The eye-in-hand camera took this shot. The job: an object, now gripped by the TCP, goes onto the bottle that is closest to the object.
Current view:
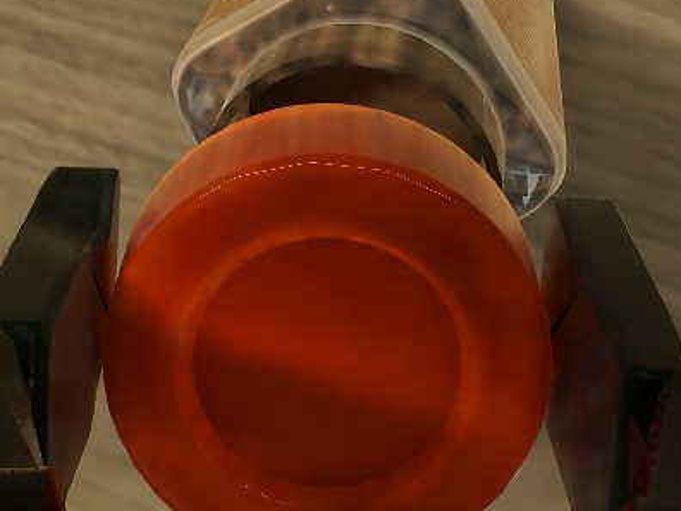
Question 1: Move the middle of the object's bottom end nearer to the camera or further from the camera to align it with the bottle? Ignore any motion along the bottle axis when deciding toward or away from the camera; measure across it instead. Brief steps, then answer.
Leading end at (326, 302), bottle at (348, 198)
Gap along the axis ≈ 22.8 mm
Pushed straight on, it lands at (348, 212)
Its miss has a component of 13.0 px further from the camera
Scale that way ≈ 7.53 px/mm
Offset = 13.0 / 7.53 = 1.7 mm
Answer: Nearer
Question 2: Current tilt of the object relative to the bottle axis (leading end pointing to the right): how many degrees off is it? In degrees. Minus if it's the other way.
-5
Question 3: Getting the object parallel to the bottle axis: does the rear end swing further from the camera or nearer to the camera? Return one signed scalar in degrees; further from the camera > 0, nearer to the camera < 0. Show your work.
Leading end at (326, 302)
10 mm back along its center line: (326, 343)
If it were straight, that would be at (315, 350)
The difference has a component of 9.2 px nearer to the camera
At about 8.78 px/mm, that's 9.2 / 8.78 = 1.0 mm
Its rear end leans asin(1.0 / 10) = 6° that way, so its leading end points further from the camera
Answer: +6
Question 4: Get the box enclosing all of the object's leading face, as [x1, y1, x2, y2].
[121, 102, 536, 490]
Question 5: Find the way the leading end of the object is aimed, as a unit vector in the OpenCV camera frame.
[0.04, -0.22, 0.97]
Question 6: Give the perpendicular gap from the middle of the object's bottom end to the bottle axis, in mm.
1.8 mm
